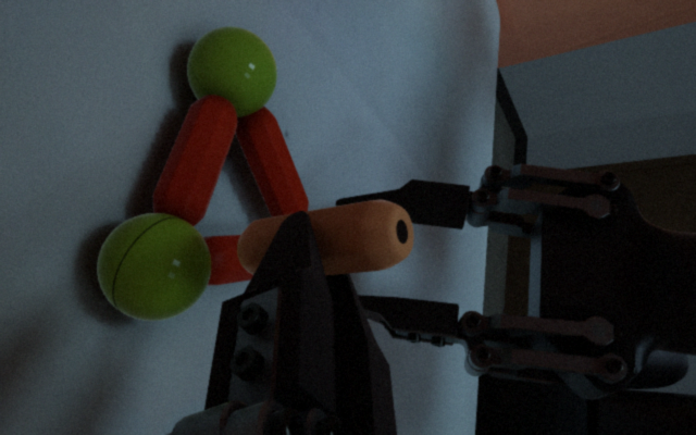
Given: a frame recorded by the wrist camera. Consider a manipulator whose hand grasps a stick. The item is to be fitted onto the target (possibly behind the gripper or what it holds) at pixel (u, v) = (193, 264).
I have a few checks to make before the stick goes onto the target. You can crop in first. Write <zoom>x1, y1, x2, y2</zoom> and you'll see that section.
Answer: <zoom>110, 55, 490, 435</zoom>
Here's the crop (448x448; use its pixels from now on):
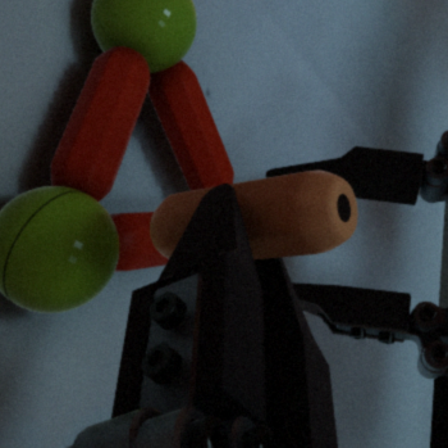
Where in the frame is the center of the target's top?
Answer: [98, 247]
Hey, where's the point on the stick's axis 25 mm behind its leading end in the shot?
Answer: [246, 220]
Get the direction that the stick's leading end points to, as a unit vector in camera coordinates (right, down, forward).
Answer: [-0.84, 0.13, 0.54]
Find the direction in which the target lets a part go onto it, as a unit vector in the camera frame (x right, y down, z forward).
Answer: [-0.85, 0.08, 0.52]
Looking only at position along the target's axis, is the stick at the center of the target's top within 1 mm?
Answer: no
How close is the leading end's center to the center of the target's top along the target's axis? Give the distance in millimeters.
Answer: 18.5 mm
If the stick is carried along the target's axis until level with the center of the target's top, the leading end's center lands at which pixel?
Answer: [114, 233]
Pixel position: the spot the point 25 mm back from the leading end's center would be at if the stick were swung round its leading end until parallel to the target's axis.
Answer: [248, 225]
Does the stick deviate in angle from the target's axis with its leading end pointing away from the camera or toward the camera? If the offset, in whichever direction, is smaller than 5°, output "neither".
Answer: neither
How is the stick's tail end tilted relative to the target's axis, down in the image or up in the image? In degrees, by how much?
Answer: up, 2.8°
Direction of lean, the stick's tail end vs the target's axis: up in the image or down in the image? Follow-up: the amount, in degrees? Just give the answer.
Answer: up, 2.8°
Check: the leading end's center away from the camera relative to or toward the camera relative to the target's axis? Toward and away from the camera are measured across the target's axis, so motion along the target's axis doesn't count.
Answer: away
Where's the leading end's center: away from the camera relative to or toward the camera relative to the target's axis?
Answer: away
